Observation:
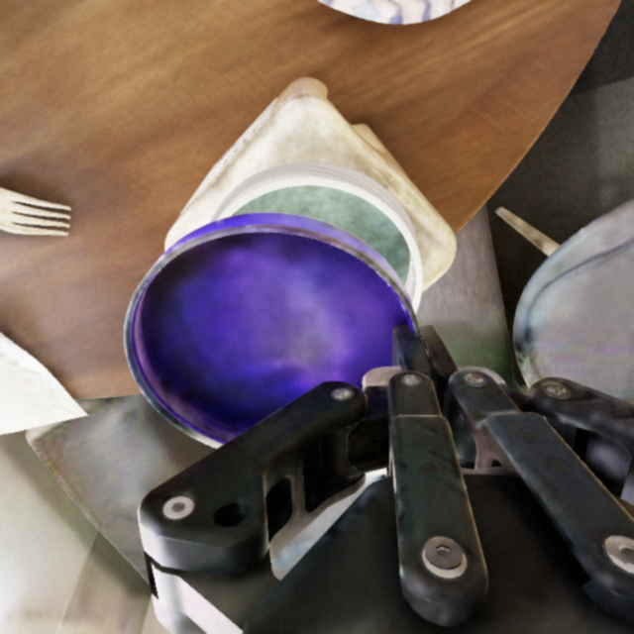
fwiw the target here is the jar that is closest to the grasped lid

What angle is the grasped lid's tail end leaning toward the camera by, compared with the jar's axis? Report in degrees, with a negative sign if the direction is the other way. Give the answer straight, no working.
-5.0
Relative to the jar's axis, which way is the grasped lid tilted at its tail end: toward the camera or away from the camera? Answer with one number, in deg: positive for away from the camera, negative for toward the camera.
5.0
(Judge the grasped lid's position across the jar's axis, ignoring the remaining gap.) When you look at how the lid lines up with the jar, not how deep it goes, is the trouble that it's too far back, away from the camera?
Yes
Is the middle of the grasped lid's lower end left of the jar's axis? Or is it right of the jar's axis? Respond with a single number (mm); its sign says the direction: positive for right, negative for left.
-11.8
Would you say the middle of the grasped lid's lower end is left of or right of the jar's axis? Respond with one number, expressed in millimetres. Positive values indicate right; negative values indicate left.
-11.8
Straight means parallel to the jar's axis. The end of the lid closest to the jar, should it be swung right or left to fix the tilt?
It should be swung left.
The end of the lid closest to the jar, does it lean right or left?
It leans right.
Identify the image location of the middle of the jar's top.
(309, 292)
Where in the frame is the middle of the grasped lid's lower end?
(276, 340)
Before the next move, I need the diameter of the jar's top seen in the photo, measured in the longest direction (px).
229 px
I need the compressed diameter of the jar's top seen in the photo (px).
202 px
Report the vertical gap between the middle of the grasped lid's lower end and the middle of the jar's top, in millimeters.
11.4 mm
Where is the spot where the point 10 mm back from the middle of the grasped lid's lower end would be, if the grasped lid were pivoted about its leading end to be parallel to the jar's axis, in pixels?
(275, 356)
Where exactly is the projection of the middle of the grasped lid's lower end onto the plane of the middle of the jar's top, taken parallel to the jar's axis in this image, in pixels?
(277, 324)
